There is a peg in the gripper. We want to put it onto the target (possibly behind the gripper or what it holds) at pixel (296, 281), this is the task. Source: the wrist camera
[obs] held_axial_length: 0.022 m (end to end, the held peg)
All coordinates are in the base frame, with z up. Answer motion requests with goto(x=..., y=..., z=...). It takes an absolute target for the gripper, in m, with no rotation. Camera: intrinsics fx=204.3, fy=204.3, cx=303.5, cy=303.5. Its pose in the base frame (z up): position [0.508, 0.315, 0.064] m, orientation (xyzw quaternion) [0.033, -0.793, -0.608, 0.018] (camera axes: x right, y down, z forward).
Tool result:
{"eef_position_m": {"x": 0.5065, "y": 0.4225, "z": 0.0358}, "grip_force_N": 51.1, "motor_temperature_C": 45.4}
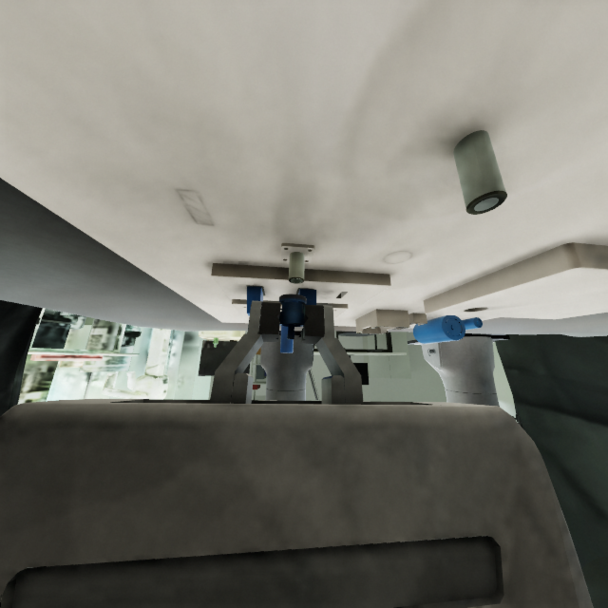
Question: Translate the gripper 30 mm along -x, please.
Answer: goto(x=0.4765, y=0.4225, z=0.0358)
